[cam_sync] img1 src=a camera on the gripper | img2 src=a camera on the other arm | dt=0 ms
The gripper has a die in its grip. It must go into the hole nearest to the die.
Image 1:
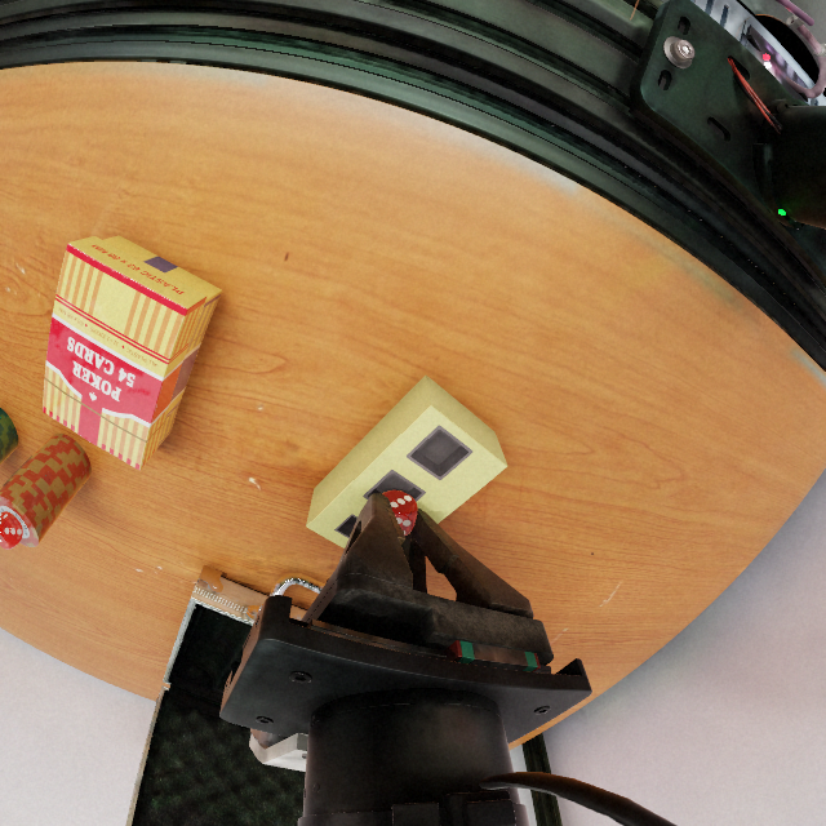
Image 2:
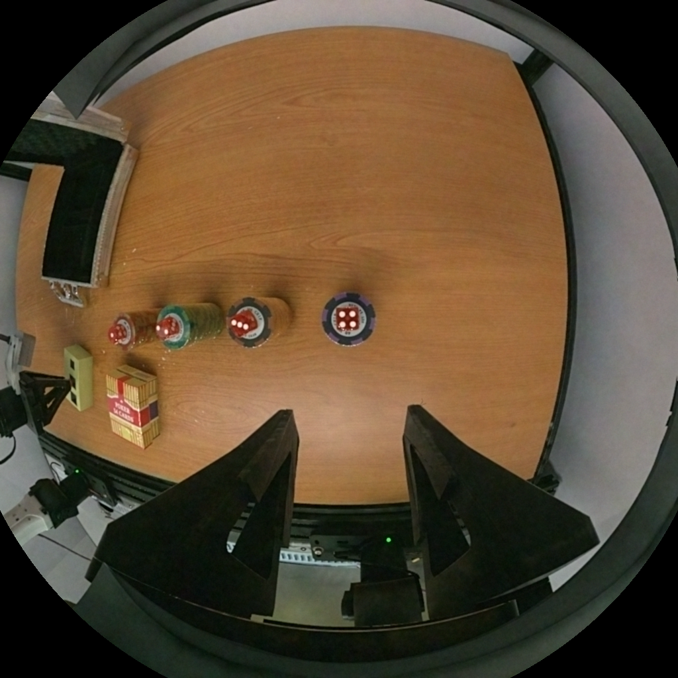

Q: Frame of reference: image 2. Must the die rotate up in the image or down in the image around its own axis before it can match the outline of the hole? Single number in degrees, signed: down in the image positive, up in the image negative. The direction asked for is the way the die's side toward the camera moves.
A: 20.7

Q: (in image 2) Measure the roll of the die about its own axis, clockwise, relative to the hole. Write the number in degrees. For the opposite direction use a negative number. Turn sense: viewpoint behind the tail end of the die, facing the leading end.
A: -20.7

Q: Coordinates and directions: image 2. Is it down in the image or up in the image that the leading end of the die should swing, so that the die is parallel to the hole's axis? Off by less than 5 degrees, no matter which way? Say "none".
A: none

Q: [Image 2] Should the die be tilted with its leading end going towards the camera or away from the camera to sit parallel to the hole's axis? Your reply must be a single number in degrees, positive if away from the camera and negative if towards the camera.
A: 1.3
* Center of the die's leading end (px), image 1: (394, 502)
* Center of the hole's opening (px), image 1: (394, 494)
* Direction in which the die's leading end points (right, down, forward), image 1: [-0.07, -0.47, 0.88]
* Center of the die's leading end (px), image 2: (70, 382)
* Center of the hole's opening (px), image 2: (72, 381)
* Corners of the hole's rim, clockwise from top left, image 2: (69, 374), (75, 379), (75, 389), (70, 384)
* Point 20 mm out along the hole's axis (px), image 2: (63, 385)
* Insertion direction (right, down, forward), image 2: [0.04, -0.15, 0.99]
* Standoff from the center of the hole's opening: 5.7 mm
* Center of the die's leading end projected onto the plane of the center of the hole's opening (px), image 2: (72, 381)
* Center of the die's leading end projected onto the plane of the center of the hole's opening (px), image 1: (394, 495)

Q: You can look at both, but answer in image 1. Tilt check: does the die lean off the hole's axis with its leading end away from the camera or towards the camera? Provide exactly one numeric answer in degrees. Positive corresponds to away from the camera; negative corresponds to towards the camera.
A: 1.6

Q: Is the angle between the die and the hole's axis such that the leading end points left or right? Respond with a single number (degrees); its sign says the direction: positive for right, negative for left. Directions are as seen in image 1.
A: -1.5
